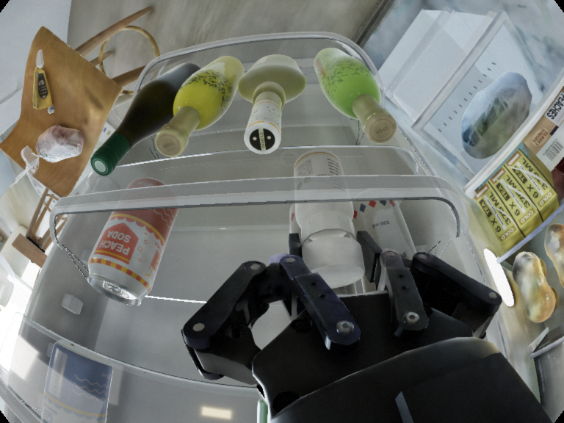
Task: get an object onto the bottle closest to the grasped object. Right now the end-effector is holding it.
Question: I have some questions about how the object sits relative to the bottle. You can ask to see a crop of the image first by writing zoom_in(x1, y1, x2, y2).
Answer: zoom_in(280, 210, 380, 310)
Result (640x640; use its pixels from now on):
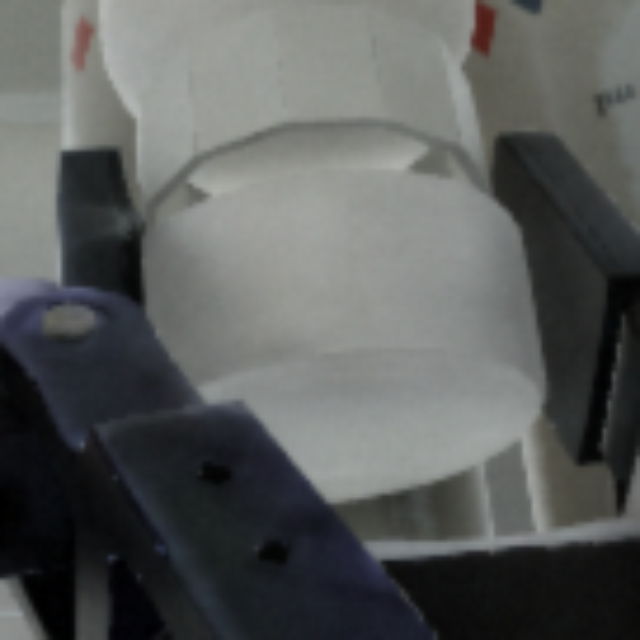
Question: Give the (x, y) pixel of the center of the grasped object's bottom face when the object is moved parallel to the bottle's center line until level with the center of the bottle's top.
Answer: (315, 249)
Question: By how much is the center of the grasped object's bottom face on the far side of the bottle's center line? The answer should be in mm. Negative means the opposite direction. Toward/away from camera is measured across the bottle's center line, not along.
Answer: 4
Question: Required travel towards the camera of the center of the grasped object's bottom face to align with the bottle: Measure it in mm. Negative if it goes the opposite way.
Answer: 4
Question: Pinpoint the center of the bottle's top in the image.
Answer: (316, 229)
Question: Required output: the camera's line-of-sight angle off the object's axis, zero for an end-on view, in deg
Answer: 63
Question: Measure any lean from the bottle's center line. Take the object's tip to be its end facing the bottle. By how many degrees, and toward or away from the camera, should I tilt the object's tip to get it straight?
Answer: 4 degrees, away from the camera.
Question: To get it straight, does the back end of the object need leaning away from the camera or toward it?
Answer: Toward the camera
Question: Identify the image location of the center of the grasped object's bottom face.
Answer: (319, 276)
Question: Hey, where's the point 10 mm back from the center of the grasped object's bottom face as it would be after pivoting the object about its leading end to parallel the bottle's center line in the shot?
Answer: (328, 357)
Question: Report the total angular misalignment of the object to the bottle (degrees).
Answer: 4
